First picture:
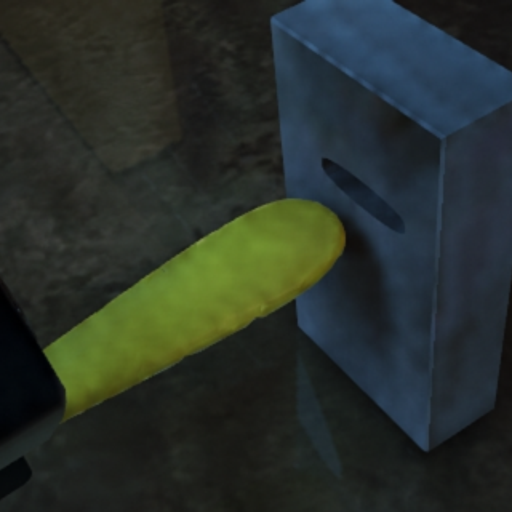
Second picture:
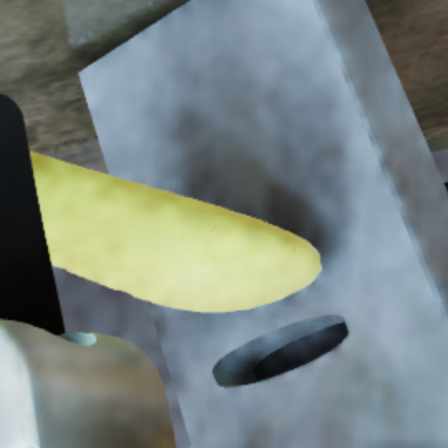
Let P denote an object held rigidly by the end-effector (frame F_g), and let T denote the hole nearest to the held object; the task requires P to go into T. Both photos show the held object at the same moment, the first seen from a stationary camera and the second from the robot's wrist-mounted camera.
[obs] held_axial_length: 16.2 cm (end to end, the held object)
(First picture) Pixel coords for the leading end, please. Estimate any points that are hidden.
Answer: (333, 213)
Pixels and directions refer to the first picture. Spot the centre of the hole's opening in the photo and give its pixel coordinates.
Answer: (361, 194)
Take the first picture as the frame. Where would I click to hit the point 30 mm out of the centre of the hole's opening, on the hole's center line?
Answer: (219, 272)
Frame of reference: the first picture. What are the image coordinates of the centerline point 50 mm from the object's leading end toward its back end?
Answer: (102, 362)
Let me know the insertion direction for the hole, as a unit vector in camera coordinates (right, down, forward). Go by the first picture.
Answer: [0.84, -0.46, 0.30]
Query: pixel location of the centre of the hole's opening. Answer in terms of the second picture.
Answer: (277, 352)
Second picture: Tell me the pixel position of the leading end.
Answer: (285, 290)
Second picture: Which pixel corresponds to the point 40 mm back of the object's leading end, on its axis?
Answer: (106, 233)
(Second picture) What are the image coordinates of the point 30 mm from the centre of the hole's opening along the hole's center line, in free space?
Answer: (152, 350)
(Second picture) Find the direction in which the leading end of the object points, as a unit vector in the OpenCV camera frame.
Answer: [0.72, 0.26, 0.64]
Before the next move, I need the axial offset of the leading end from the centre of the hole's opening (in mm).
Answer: 2.1 mm
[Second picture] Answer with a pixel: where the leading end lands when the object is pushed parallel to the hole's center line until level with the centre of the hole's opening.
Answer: (293, 290)
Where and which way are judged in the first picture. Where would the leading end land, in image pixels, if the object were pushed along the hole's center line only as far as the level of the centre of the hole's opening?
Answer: (342, 208)
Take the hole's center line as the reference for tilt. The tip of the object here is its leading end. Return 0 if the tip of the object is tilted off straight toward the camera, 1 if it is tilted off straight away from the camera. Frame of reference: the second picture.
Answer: 0
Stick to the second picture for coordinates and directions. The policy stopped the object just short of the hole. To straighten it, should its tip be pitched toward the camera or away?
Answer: Its tip should be pitched away from the camera.
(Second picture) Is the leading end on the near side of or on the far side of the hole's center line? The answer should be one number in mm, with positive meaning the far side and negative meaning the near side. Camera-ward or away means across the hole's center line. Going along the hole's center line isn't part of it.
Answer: -2.5
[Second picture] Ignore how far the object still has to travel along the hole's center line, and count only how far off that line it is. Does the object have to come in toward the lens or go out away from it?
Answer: out
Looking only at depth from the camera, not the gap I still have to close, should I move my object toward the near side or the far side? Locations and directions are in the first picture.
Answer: Toward the near side.
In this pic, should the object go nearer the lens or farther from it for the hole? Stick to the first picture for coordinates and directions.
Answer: Nearer
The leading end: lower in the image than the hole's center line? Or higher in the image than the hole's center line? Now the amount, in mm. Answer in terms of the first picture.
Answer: lower, 0.5 mm
